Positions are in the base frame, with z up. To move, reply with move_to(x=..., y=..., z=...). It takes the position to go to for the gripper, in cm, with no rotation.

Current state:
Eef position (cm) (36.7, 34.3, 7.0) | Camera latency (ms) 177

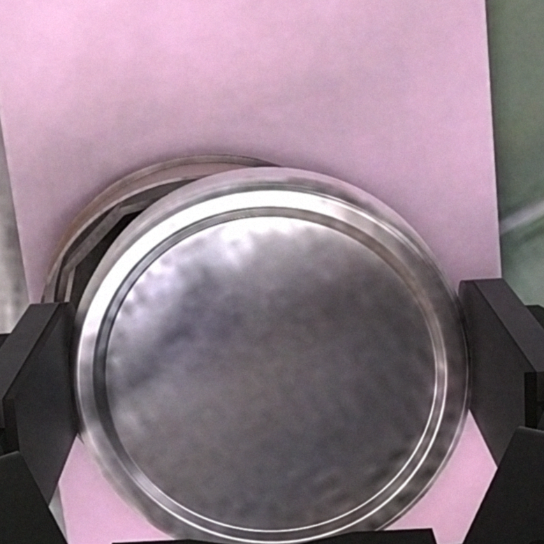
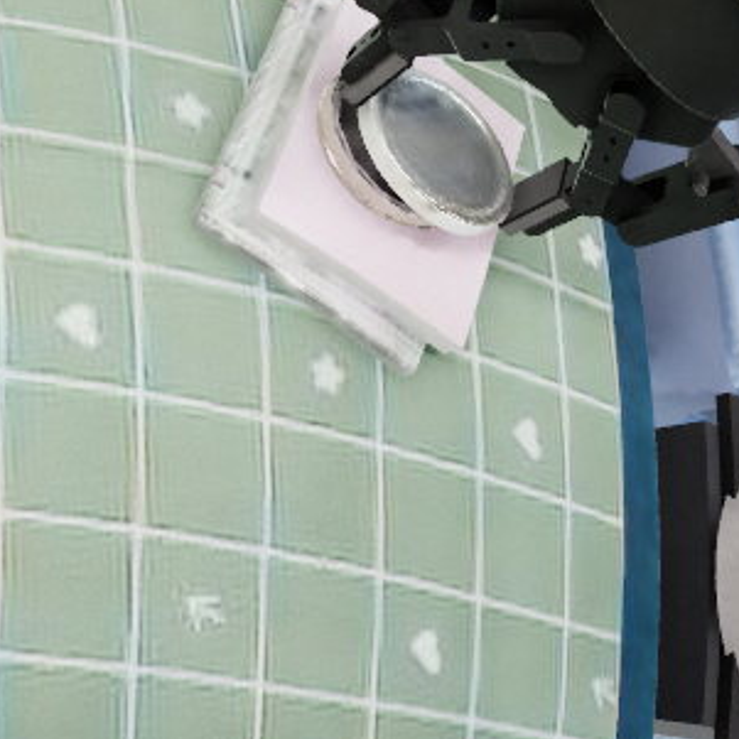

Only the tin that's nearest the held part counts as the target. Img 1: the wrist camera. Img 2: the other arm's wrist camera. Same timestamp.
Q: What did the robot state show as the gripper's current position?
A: (36.7, 34.3, 7.0)
